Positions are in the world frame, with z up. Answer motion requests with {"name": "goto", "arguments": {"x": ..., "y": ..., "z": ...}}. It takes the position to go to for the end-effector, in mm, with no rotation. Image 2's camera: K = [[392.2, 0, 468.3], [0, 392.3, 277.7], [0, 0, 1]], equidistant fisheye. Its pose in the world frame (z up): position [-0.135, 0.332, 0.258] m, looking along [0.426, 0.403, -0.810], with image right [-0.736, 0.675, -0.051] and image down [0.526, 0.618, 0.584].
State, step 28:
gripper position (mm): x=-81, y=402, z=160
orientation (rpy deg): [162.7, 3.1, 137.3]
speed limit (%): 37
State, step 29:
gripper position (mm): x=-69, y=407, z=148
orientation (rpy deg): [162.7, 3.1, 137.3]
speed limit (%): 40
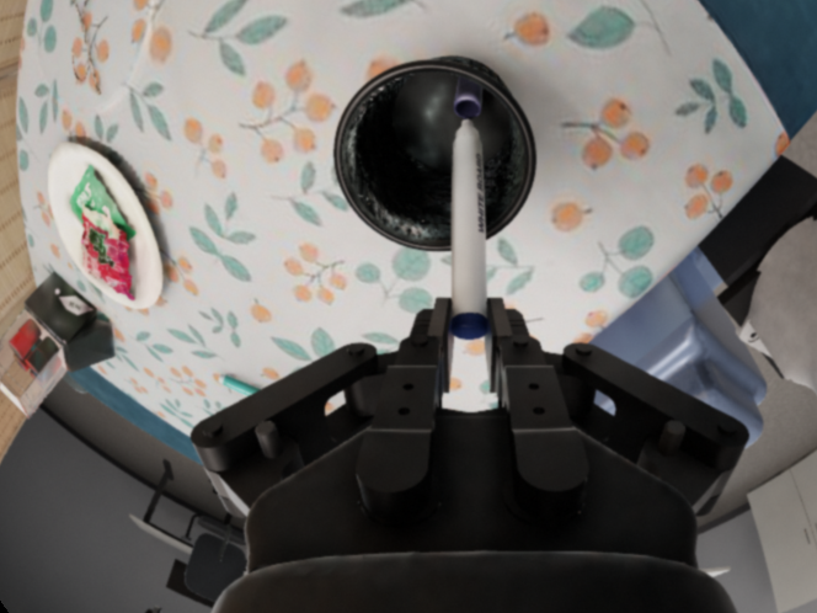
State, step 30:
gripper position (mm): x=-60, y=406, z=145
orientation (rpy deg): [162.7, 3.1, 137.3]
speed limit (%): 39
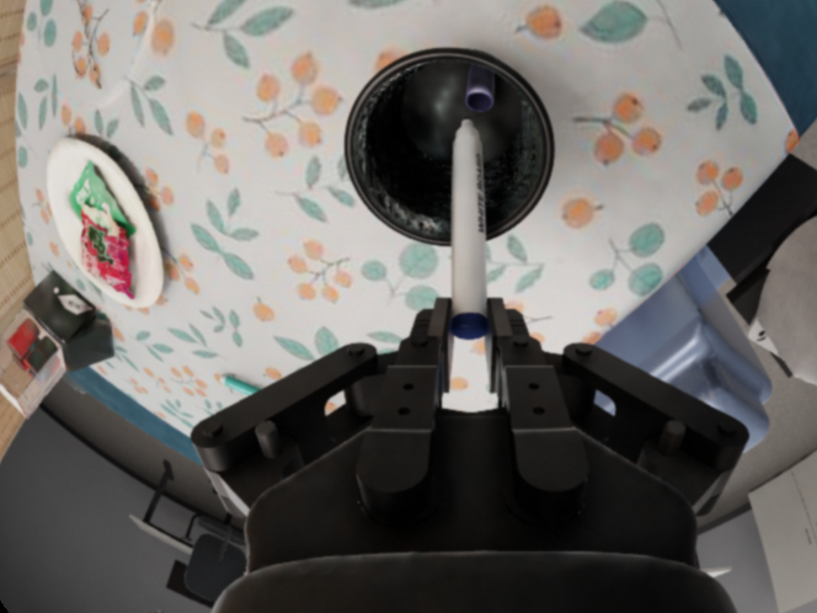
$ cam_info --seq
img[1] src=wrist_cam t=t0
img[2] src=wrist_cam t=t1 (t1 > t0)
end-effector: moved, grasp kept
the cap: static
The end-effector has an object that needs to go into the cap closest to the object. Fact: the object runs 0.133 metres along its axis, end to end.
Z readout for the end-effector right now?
145 mm
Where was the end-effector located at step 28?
x=-81, y=402, z=160
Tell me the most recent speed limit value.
39%
